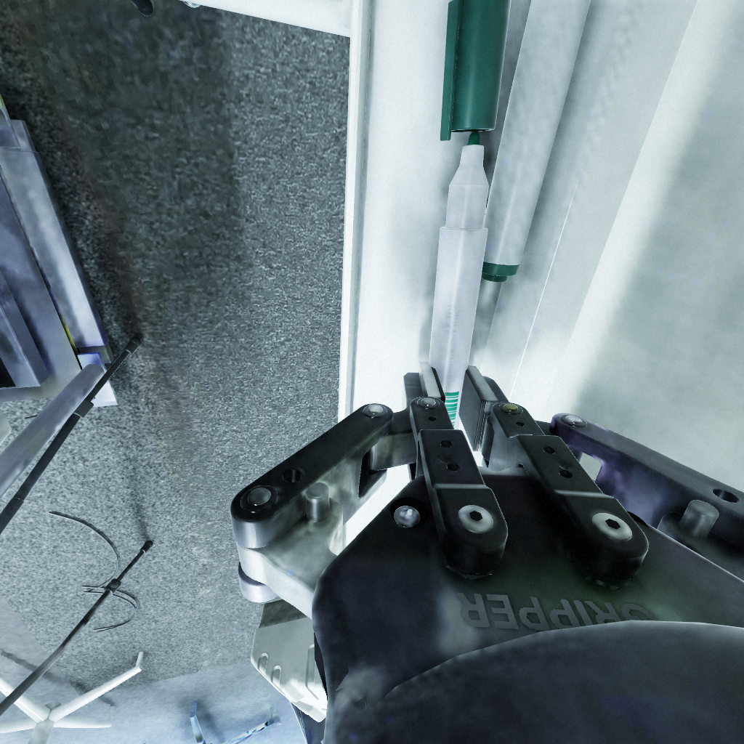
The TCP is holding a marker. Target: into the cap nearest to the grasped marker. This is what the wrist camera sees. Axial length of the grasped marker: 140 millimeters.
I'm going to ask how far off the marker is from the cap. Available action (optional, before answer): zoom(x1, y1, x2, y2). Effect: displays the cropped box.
zoom(430, 90, 570, 230)
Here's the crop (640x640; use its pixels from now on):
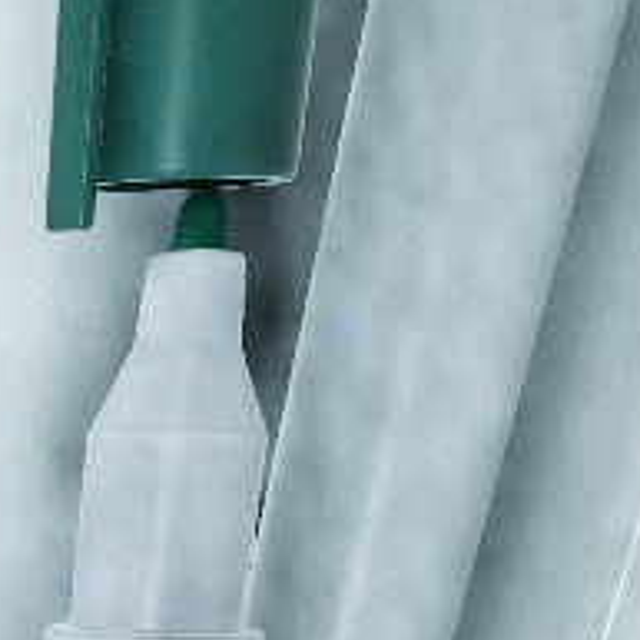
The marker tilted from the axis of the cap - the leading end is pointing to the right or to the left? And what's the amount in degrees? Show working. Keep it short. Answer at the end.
Leading end at x=204, y=191
20 mm back along its center line: x=169, y=492
If it were straight, that would be at x=174, y=491
The difference has a component of 4.4 px to the left
At about 12.88 px/mm, that's 4.4 / 12.88 = 0.3 mm
Its rear end leans asin(0.3 / 20) = 1° that way, so its leading end points to the right
Final answer: 1° right
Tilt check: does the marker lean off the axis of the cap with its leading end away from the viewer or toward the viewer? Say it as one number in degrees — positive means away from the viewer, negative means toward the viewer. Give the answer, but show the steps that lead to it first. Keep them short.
If it were straight, the marker would be seen about 87° from end-on
It's seen about 82° from end-on
Its rear end leans 87 - 82 = 5° toward the viewer, so its leading end points away from the viewer
Final answer: 5
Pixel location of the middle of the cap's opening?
x=177, y=184
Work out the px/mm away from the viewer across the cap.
0.8
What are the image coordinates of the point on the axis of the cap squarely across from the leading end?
x=175, y=196
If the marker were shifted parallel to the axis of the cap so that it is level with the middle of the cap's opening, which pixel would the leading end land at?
x=206, y=179
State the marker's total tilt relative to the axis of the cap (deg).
5
